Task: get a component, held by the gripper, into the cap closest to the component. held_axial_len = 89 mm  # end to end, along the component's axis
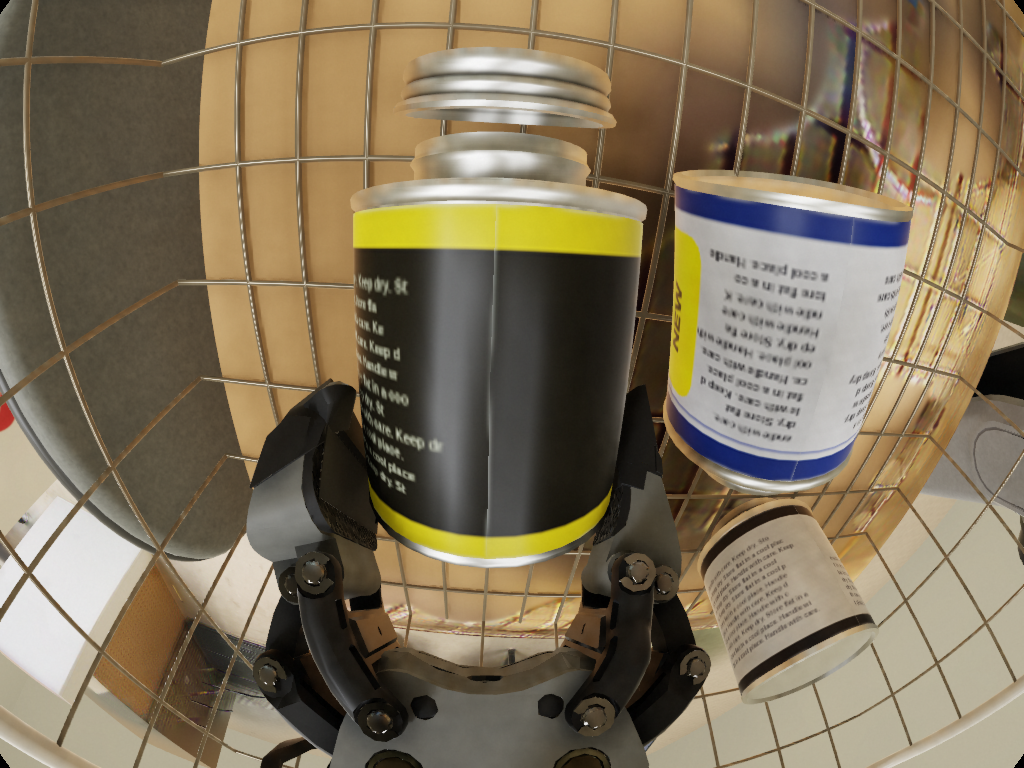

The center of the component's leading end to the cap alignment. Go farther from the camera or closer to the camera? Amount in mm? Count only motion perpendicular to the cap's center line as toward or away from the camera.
Can't tell exactly from this view: probably between 8 mm closer and 6 mm farther. A closer look or another angle would help.

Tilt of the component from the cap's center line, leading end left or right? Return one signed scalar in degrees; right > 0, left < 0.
-1

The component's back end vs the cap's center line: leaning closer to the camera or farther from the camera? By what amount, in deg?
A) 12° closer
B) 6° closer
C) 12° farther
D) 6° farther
A

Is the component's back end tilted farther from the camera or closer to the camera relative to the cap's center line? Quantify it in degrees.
Closer, 12°

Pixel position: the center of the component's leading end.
[501, 151]

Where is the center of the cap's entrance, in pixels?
[504, 117]

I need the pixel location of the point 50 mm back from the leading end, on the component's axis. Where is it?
[493, 355]

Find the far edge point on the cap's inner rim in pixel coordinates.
[504, 123]

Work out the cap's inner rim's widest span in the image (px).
199 px

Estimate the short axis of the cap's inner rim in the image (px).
15 px

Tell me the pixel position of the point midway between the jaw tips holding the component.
[490, 385]

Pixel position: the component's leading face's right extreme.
[585, 157]

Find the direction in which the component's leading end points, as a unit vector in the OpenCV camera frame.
[0.04, -0.95, -0.32]

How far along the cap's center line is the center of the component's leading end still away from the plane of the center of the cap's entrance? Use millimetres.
8 mm

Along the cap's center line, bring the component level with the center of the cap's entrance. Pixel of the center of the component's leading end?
[503, 118]
